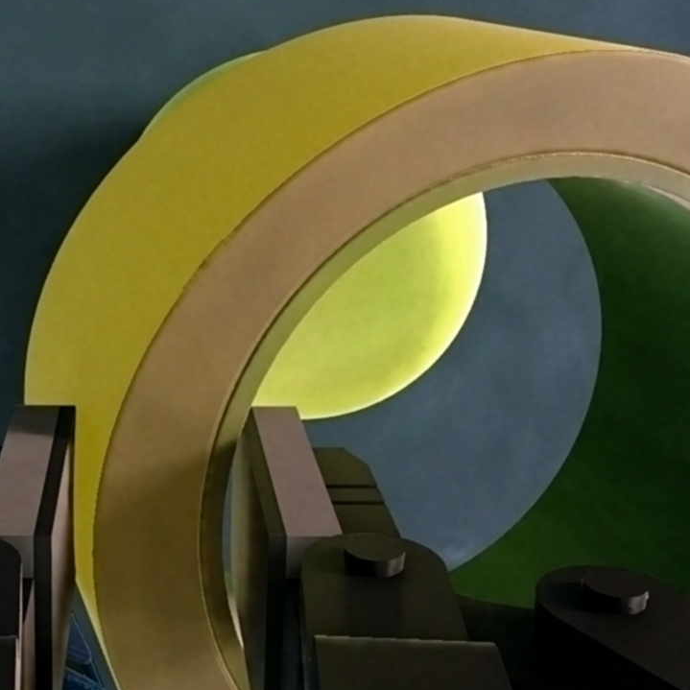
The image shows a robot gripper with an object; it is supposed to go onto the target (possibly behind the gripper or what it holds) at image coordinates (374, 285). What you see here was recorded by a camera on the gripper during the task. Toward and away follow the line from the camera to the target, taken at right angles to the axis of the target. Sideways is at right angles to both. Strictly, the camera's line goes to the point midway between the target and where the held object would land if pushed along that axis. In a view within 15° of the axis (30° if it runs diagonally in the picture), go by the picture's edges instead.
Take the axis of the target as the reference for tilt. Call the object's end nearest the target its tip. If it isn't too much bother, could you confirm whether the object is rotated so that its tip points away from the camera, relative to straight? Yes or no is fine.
Yes
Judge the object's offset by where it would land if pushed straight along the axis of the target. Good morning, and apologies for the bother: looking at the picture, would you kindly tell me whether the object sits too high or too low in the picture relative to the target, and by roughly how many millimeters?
Too low, by 10 mm
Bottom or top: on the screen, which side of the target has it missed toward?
bottom
